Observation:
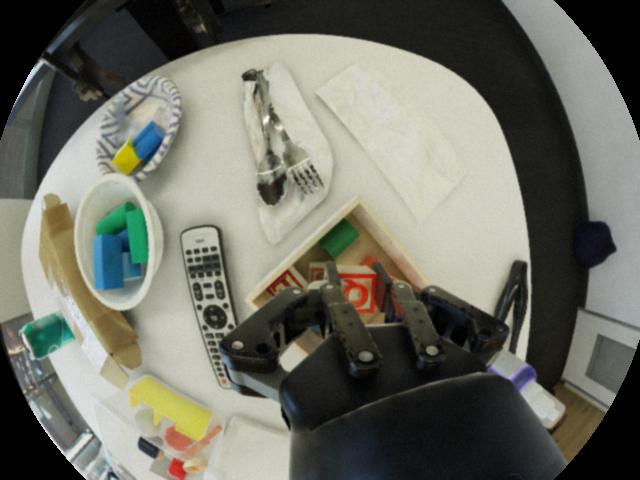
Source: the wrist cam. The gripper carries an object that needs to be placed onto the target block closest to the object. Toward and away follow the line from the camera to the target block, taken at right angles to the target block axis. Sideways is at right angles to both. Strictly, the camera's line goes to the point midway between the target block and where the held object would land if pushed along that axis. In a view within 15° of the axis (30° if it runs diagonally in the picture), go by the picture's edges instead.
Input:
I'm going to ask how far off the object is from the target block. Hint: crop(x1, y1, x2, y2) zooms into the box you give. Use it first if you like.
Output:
crop(300, 220, 400, 320)
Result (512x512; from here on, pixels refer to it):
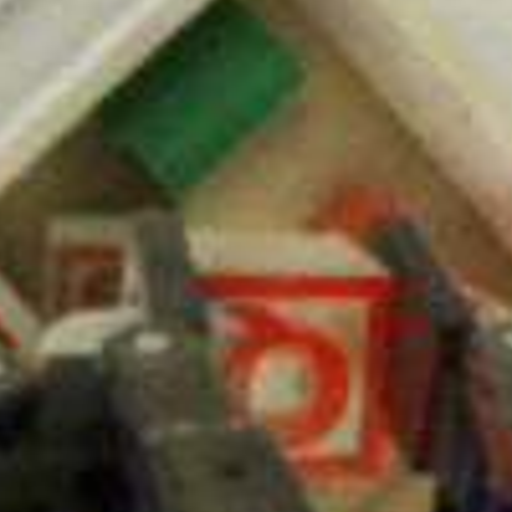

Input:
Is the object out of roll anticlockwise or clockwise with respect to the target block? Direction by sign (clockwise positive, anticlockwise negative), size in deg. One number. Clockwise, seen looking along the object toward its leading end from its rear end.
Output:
0.4

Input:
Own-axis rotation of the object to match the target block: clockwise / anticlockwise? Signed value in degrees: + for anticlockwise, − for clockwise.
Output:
0.4

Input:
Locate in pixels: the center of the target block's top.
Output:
[128, 320]

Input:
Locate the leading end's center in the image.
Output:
[246, 324]

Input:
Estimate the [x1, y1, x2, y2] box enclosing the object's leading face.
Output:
[149, 229, 344, 414]

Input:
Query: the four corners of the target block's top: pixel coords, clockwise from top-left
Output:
[50, 241], [210, 243], [203, 396], [46, 395]

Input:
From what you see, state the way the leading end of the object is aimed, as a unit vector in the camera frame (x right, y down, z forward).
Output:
[-0.05, -0.07, 1.00]

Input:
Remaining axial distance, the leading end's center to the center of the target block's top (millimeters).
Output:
Can't tell exactly from this far: roughly 19 to 42 mm. A closer look would help.

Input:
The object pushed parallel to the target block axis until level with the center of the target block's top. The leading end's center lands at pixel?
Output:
[215, 277]
